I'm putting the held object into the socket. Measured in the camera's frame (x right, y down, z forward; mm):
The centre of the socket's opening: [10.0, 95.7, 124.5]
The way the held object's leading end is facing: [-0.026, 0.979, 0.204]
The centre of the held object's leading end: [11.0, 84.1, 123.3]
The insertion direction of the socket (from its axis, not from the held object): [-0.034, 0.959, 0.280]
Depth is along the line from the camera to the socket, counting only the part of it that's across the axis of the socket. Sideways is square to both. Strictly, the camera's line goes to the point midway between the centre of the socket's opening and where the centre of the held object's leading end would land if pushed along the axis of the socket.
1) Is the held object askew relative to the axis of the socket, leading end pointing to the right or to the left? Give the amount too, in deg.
right, 1 degree

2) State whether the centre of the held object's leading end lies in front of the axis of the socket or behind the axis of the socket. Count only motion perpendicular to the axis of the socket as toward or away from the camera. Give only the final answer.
behind

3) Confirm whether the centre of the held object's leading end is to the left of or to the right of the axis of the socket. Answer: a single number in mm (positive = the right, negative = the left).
0

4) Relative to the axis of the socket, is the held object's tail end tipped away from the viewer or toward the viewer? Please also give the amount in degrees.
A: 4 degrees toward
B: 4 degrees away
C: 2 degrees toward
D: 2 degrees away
B
